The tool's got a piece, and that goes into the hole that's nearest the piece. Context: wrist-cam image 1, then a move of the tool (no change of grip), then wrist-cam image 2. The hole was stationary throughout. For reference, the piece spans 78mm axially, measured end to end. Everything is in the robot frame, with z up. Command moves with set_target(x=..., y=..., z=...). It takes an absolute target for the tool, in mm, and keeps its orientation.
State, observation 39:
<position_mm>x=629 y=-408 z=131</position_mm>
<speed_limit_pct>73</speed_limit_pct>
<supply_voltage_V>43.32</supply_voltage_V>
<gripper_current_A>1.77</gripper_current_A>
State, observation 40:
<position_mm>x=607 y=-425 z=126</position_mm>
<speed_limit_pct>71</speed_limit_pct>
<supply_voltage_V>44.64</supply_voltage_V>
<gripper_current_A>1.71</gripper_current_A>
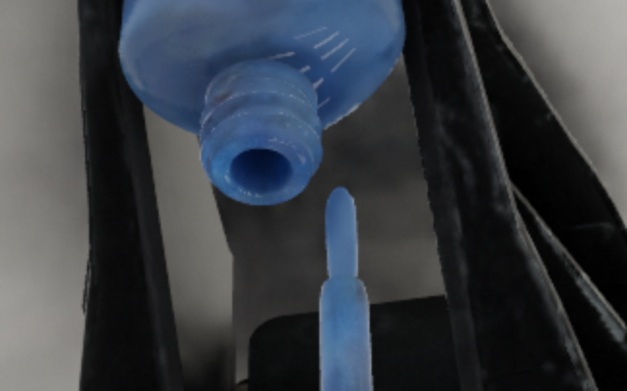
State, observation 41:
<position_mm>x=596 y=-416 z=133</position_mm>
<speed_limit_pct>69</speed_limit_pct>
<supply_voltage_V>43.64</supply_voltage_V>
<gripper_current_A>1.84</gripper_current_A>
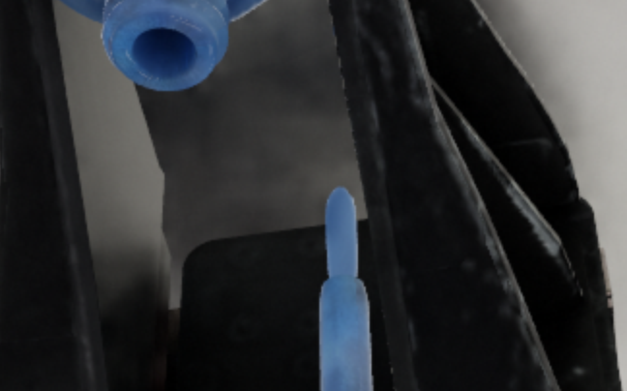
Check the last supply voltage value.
43.64 V
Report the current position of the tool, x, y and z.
x=596 y=-416 z=133
